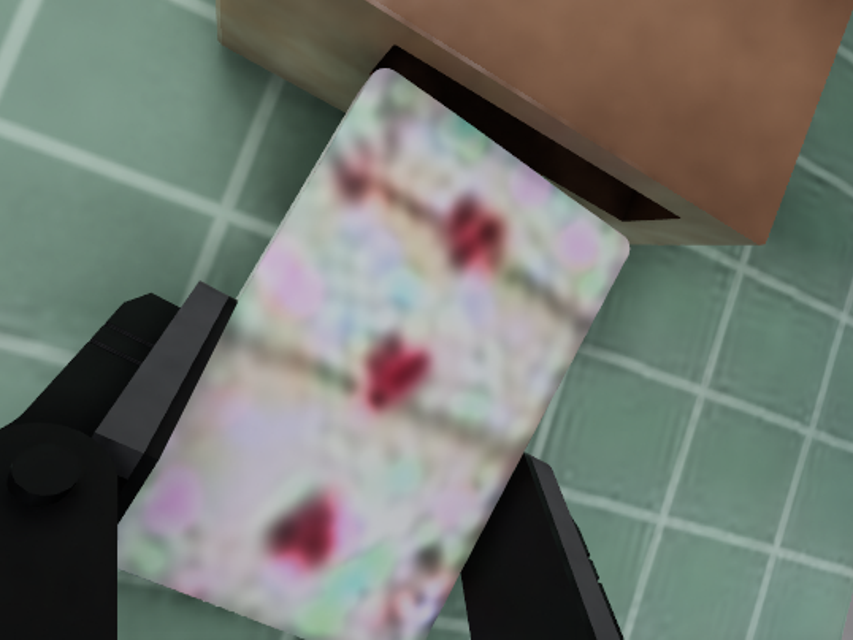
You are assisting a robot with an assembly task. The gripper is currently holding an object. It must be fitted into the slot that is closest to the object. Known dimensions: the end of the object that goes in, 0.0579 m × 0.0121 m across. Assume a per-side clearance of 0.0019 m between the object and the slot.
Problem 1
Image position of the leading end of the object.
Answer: (502, 160)
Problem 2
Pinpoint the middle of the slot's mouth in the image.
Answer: (527, 147)
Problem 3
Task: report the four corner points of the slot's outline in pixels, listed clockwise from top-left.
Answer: (394, 43), (682, 218), (622, 221), (368, 74)
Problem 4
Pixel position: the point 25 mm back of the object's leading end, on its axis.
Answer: (436, 276)
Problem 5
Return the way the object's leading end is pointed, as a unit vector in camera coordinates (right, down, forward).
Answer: [0.50, -0.87, 0.08]
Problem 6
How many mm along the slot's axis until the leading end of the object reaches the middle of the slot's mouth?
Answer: 3.5 mm
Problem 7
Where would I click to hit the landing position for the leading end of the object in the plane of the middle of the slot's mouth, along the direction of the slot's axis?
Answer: (509, 143)
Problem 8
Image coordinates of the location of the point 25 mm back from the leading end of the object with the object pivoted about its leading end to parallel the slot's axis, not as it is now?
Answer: (449, 283)
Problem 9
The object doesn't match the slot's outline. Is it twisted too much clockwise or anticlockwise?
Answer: anticlockwise
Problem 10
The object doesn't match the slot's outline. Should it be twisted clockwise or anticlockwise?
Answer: clockwise
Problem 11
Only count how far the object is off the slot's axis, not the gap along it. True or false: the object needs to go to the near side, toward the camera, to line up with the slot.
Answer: True
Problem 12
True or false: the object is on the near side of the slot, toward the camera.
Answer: False
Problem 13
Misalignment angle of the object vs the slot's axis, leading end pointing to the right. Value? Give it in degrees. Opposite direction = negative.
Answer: 5.9
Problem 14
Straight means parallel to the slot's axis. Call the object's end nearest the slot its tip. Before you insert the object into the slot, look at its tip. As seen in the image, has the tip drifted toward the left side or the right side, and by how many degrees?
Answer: The right side, 5.9 degrees
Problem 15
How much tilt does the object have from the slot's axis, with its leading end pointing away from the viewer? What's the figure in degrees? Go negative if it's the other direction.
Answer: -0.3
